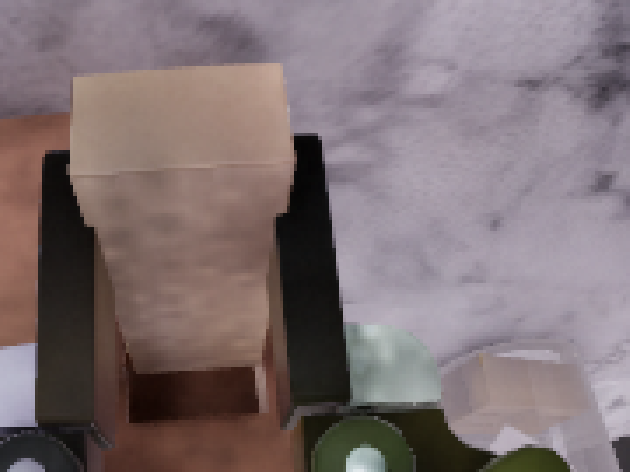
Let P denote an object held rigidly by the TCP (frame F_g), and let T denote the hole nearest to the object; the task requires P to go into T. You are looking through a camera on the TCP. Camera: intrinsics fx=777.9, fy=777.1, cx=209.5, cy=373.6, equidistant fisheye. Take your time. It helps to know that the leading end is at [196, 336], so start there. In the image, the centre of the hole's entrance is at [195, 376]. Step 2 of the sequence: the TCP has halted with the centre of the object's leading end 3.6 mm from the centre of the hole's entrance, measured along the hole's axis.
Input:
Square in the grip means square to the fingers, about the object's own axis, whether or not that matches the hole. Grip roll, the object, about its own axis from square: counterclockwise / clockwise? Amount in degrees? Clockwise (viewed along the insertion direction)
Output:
Counterclockwise, 0.8°

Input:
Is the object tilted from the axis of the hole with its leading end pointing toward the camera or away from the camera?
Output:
Away

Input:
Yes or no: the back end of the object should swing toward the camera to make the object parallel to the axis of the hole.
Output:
No

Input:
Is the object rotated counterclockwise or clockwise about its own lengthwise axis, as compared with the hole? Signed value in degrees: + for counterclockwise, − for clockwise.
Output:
-1.9

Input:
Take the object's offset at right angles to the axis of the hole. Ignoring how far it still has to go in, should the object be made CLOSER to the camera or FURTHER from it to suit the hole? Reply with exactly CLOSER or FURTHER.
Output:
CLOSER

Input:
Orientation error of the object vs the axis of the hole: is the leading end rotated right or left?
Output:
Right

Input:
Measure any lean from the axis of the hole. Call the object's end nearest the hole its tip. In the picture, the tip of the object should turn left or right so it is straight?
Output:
left

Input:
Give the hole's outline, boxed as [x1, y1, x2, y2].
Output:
[123, 331, 269, 423]

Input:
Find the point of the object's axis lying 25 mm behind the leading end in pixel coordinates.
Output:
[192, 287]

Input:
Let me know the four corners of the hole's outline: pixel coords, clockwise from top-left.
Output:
[123, 341], [259, 331], [269, 412], [128, 423]

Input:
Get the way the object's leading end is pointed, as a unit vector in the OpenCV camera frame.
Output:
[0.01, 0.29, 0.96]

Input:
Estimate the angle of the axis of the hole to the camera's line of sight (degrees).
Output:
21.4°

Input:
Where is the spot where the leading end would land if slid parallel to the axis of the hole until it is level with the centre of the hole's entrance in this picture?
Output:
[195, 343]

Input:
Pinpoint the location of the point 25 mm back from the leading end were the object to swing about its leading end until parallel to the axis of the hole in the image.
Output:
[201, 276]

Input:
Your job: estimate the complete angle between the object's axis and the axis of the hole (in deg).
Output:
5.8°
